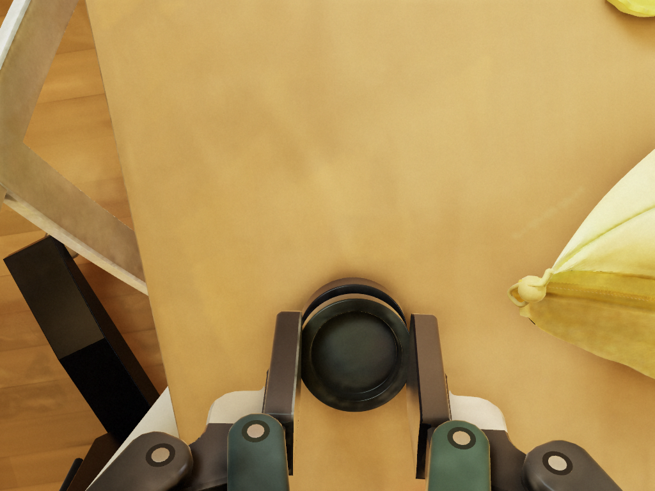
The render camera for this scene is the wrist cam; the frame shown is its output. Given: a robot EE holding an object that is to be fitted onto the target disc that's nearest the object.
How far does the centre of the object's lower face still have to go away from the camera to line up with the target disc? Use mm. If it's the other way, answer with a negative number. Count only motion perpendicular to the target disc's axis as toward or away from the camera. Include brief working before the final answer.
Leading end at (353, 348), target disc at (353, 336)
Gap along the axis ≈ 6.4 mm
Pushed straight on, it lands at (352, 339)
Its miss has a component of 2.4 px away from the camera
Scale that way ≈ 3.23 px/mm
Offset = 2.4 / 3.23 = 0.7 mm
Final answer: -0.7
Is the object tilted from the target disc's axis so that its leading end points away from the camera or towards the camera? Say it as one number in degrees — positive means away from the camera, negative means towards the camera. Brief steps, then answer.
Leading end at (353, 348)
10 mm back along its center line: (355, 359)
If it were straight, that would be at (356, 364)
The difference has a component of 4.8 px towards the camera
At about 3.48 px/mm, that's 4.8 / 3.48 = 1.4 mm
Its back end leans asin(1.4 / 10) = 8° that way, so its leading end points away from the camera
Final answer: 8
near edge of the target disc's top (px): (345, 284)
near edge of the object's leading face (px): (345, 293)
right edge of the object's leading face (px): (409, 339)
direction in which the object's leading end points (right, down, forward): [-0.02, -0.13, 0.99]
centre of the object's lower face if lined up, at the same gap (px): (354, 345)
